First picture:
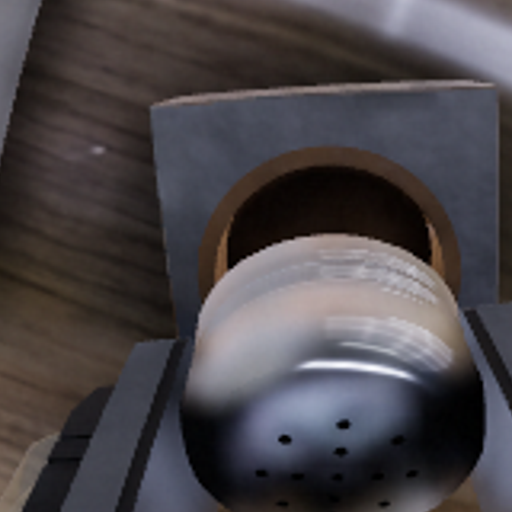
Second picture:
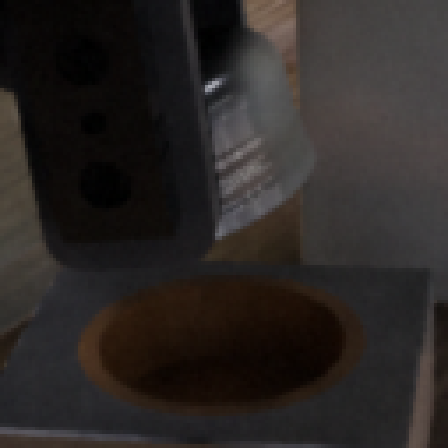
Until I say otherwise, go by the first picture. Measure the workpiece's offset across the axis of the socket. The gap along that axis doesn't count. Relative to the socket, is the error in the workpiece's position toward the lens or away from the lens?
Away from the lens
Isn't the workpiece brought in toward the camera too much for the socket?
No
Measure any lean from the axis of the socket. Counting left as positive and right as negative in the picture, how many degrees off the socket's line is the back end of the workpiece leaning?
-1.6°
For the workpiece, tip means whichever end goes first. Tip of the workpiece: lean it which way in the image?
Right
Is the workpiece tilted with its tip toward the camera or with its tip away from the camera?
It's tilted 19.5° with its tip toward the camera.
